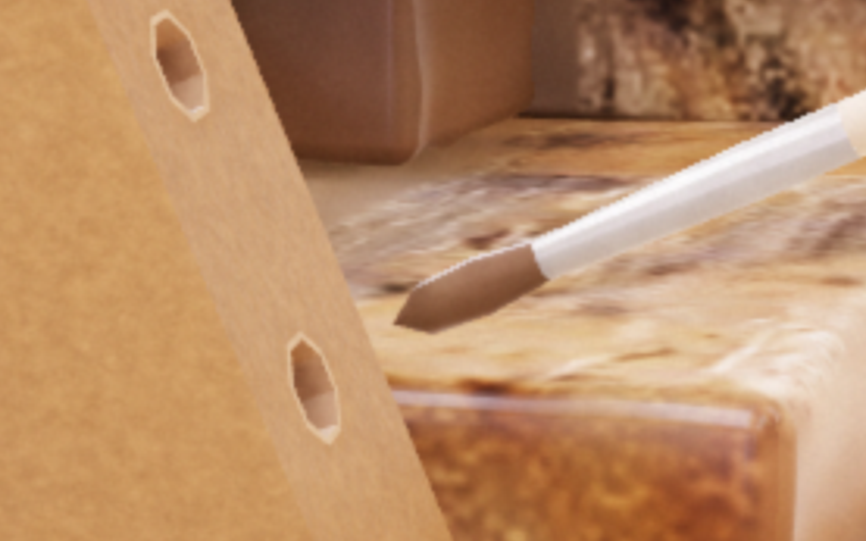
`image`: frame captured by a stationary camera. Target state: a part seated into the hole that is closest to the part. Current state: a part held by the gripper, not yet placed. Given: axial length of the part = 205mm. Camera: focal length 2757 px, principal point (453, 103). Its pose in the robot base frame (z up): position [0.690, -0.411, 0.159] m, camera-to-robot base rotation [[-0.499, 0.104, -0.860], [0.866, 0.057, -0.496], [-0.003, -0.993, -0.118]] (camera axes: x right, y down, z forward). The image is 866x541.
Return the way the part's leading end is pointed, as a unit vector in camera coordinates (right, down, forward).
[-0.87, 0.39, 0.29]

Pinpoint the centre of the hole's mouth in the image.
(314, 387)

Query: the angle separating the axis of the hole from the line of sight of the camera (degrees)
68

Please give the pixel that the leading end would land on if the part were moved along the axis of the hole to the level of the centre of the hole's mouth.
(311, 351)

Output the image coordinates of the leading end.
(391, 324)

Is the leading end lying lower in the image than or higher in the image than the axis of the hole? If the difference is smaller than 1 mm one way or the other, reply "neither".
higher

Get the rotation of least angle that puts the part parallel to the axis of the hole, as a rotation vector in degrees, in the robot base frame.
[-4, -1, 0]

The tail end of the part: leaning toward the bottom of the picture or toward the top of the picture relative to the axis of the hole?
up

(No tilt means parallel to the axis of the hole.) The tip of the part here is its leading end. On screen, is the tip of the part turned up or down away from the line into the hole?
down

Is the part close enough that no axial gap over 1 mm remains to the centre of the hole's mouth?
no

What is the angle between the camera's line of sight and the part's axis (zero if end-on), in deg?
70

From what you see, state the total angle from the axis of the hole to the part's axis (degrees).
4
